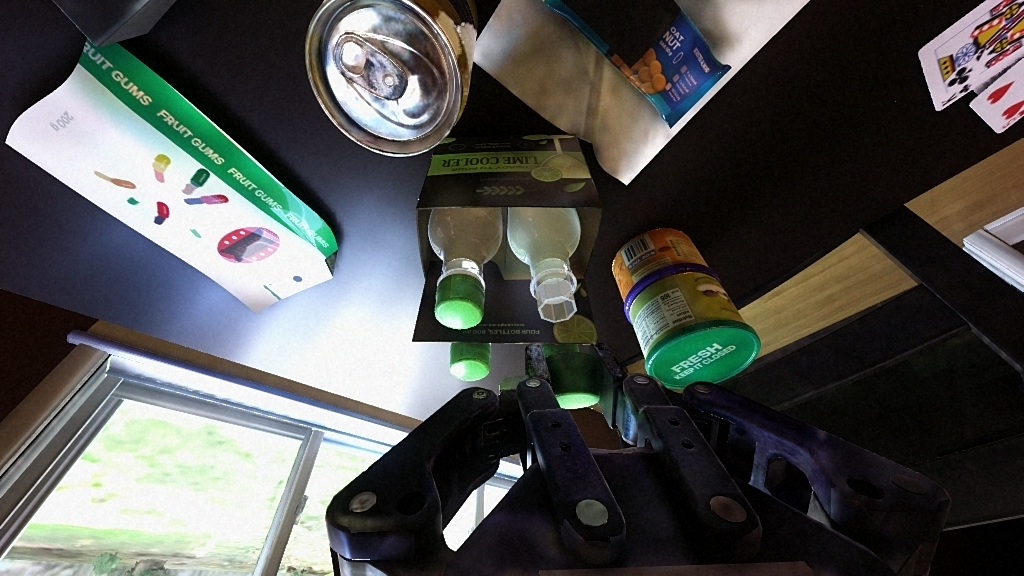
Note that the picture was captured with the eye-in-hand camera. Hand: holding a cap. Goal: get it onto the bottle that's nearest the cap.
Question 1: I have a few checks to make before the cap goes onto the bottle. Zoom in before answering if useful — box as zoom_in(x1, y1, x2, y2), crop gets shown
zoom_in(470, 270, 660, 460)
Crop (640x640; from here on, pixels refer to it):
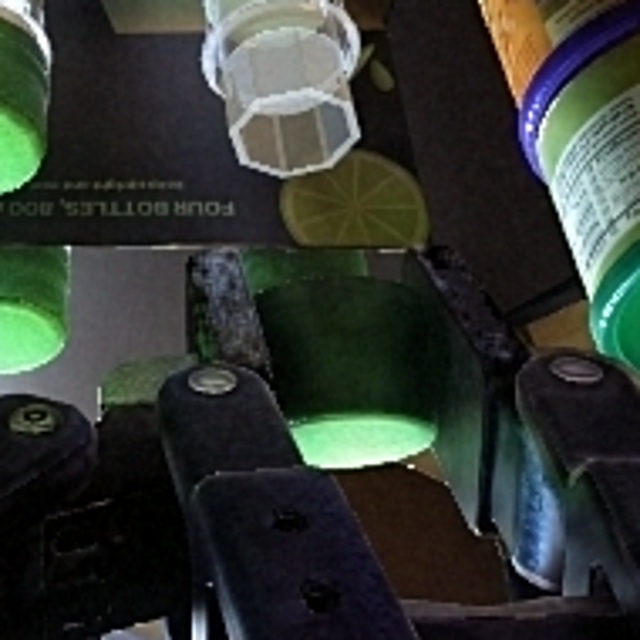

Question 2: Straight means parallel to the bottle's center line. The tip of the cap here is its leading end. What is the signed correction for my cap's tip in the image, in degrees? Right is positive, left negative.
-3°

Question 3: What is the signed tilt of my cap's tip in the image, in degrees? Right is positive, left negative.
3°

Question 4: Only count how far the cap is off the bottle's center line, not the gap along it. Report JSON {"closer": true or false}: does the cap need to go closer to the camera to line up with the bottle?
{"closer": false}

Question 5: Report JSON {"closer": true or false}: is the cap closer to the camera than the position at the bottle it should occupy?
{"closer": true}

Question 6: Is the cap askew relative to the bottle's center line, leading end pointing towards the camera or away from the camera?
towards

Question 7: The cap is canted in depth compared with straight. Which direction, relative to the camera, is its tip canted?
Toward the camera
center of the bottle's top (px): [295, 133]
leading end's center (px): [327, 313]
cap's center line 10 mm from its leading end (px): [336, 386]
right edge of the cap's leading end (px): [424, 303]
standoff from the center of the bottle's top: 34.5 mm
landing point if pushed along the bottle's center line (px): [293, 124]
